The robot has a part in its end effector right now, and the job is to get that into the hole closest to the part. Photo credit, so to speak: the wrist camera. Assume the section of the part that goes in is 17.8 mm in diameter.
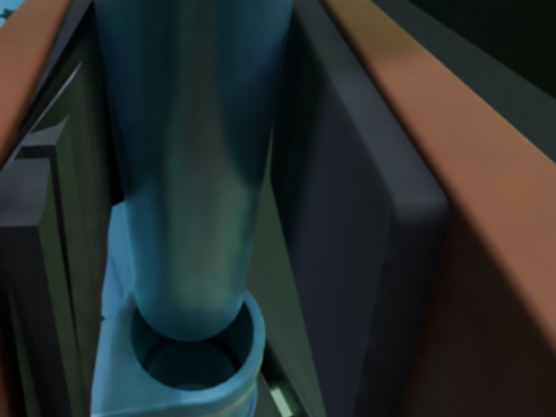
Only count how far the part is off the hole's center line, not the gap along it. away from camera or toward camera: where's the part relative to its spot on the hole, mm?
away from camera, 4.7 mm
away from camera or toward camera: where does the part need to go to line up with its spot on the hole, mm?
toward camera, 4.7 mm
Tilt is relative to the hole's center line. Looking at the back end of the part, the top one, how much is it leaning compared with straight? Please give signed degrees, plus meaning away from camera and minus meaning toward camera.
-4°
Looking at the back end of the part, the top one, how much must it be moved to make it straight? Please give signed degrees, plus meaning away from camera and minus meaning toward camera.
+4°
